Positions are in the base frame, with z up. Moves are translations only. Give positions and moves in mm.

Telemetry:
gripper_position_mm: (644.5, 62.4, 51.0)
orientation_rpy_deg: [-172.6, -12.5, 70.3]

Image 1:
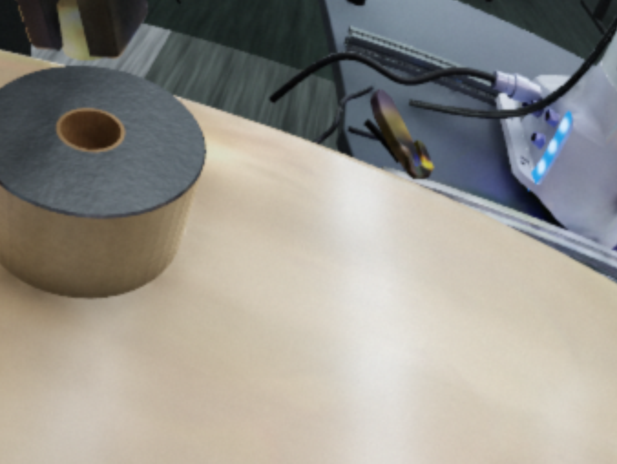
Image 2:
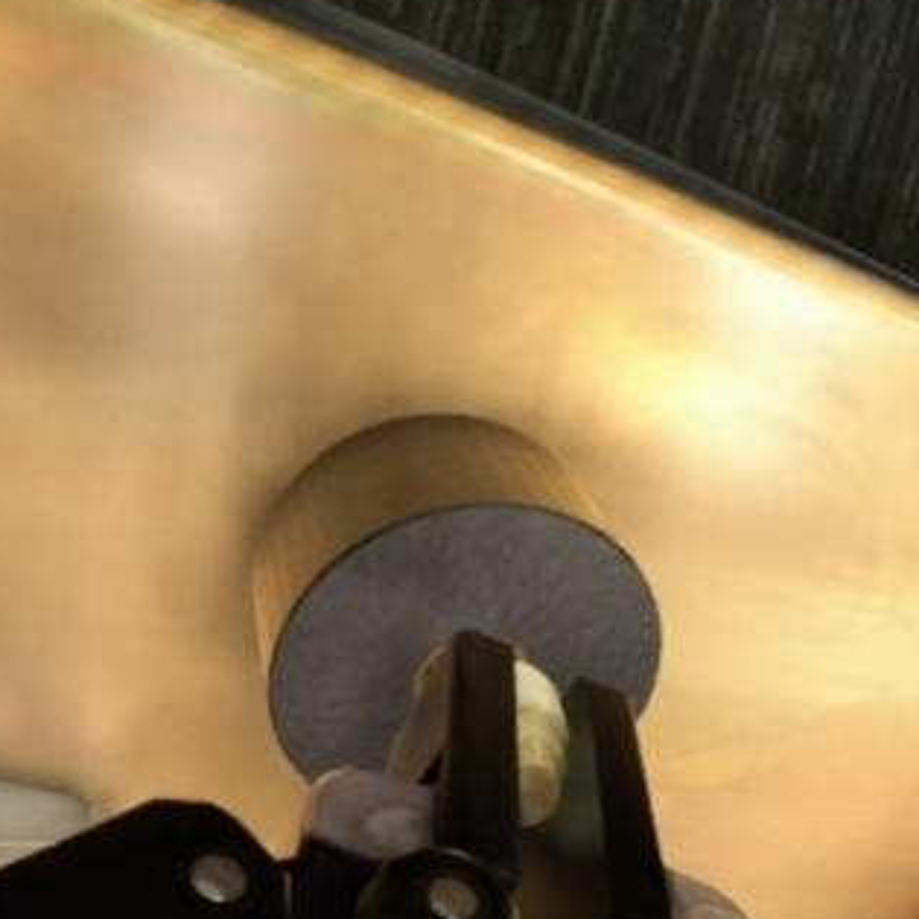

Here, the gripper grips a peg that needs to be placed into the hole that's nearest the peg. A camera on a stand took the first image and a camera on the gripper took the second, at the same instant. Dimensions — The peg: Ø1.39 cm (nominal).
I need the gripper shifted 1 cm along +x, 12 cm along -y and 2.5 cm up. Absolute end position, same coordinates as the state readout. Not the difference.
(654.5, -57.6, 76.0)
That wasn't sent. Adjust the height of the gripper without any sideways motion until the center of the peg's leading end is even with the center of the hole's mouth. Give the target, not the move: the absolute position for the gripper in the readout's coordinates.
(644.5, 62.4, 34.1)
